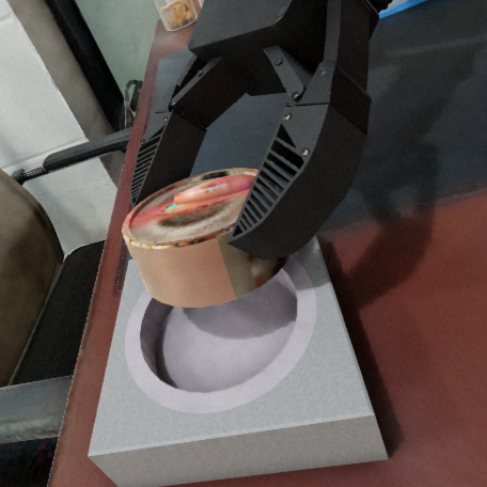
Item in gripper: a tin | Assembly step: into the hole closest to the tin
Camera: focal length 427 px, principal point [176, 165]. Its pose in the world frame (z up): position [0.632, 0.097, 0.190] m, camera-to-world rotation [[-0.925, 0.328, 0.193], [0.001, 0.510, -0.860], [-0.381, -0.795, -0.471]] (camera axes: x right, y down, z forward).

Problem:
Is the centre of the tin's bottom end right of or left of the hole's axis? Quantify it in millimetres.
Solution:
12.4 mm right

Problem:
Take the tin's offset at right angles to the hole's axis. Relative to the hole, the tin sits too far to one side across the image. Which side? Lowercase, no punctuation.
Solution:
right

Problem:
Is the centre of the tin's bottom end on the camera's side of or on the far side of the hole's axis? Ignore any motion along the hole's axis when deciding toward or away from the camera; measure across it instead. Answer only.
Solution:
Far side

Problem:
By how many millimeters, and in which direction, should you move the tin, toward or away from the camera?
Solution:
22.0 mm toward the camera
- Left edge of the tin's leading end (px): [145, 285]
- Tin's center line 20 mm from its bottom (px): [204, 224]
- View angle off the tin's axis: 60°
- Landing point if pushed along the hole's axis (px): [222, 270]
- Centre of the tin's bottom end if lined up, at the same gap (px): [207, 298]

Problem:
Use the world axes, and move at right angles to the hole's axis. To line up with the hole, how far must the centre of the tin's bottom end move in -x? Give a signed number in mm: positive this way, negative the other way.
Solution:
-6.1
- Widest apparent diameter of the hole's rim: 167 px
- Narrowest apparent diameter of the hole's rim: 130 px

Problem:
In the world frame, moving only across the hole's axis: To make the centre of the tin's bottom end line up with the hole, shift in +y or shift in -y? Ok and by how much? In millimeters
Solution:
24.5 mm +y

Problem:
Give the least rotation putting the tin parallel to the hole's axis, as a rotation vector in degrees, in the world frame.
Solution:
[-12, 4, 0]
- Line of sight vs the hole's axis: 43°

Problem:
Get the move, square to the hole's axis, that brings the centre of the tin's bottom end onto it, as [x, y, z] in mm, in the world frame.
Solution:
[6.1, 24.5, 0.0]
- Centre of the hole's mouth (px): [214, 311]
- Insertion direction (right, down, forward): [0.38, 0.80, 0.47]

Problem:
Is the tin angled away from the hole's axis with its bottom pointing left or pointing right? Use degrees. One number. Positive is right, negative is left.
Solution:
-7

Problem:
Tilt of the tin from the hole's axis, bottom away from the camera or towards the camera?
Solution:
Towards

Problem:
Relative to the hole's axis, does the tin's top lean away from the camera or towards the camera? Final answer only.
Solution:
Away
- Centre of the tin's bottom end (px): [215, 257]
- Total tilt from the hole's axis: 13°
